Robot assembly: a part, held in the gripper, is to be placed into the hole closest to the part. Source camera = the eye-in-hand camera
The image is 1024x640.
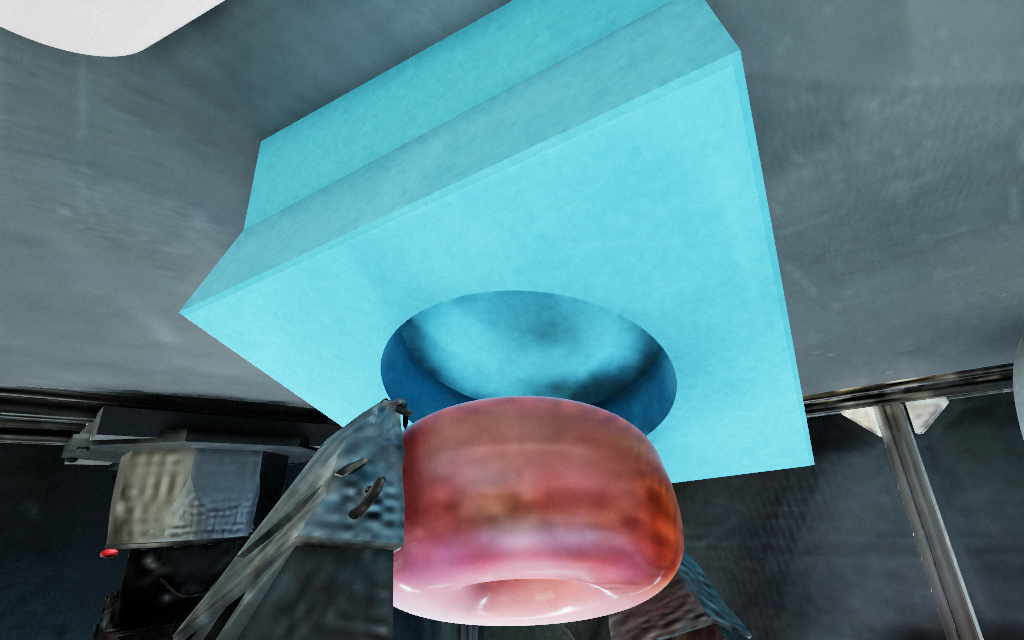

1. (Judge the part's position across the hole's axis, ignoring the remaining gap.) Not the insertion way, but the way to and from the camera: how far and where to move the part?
6.8 mm closer to the camera
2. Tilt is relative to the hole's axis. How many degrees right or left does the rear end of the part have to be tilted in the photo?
6° left.
